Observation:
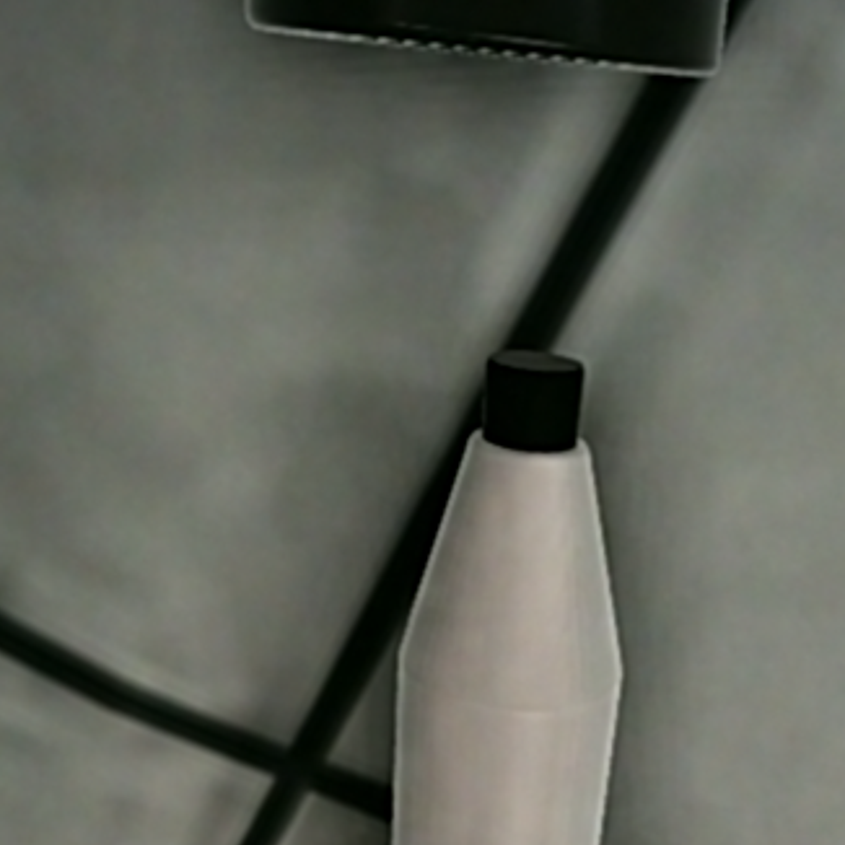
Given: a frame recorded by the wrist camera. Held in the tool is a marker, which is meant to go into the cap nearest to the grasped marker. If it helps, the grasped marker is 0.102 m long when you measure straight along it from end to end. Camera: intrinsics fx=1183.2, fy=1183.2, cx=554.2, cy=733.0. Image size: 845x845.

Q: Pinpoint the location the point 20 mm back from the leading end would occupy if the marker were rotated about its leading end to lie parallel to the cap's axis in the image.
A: [501, 787]
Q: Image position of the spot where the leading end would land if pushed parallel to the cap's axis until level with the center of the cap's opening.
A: [560, 61]
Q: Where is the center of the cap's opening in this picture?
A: [486, 53]
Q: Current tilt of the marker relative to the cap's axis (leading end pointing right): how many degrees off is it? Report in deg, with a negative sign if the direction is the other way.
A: 0
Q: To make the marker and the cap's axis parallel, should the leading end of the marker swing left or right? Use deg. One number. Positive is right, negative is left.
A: 0
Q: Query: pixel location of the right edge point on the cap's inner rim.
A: [635, 68]
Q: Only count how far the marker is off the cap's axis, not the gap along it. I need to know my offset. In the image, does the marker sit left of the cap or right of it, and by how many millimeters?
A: Right of it, 2.6 mm
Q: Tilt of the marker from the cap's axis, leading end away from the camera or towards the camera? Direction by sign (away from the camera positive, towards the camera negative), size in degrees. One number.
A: 1
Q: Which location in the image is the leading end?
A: [536, 360]
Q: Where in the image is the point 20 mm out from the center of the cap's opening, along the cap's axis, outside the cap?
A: [456, 595]
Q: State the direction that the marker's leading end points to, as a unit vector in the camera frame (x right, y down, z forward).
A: [0.09, -0.88, -0.47]
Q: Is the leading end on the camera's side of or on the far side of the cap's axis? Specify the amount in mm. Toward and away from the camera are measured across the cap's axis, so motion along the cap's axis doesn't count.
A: Can't tell exactly from this view: somewhere between 4.0 mm to the camera's side and 9.0 mm to the far side. I'd look again from closer, or from another side.
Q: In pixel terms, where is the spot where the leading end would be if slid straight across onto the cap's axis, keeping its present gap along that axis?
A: [469, 364]
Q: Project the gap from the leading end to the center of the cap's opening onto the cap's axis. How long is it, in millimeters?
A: 10.4 mm
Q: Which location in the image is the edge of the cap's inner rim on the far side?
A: [490, 54]
